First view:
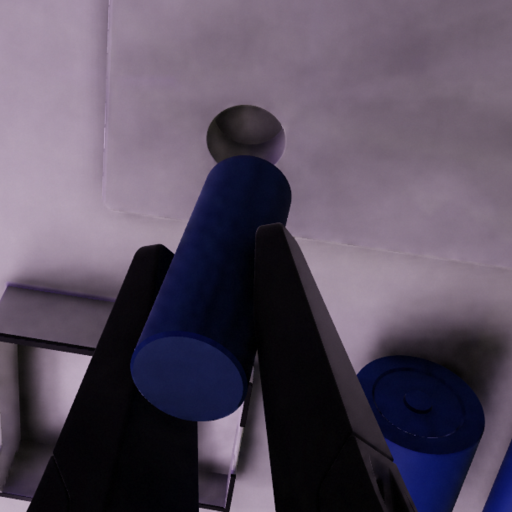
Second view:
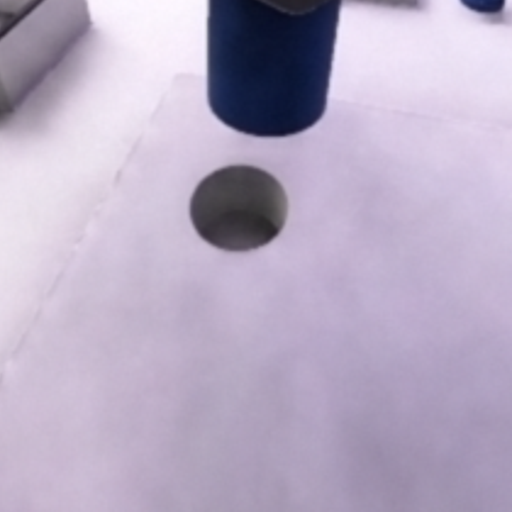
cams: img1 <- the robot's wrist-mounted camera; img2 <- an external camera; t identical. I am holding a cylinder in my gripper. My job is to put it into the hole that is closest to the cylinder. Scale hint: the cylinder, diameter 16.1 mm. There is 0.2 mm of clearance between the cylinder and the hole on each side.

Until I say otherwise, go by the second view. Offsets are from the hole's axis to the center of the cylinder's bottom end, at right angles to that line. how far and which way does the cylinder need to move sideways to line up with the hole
3.8 mm left
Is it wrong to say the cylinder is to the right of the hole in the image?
No
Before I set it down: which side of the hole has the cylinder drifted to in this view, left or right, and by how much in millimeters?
Right, 3.8 millimeters
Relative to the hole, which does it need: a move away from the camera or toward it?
away
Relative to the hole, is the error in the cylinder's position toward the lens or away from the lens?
Toward the lens
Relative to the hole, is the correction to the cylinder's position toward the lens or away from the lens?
Away from the lens
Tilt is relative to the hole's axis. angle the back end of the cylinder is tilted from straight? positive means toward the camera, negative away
-6°
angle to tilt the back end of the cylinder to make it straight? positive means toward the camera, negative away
+6°
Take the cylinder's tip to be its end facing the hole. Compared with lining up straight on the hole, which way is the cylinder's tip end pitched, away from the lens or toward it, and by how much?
Toward the lens, 6°
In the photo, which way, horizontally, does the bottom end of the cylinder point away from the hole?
Left
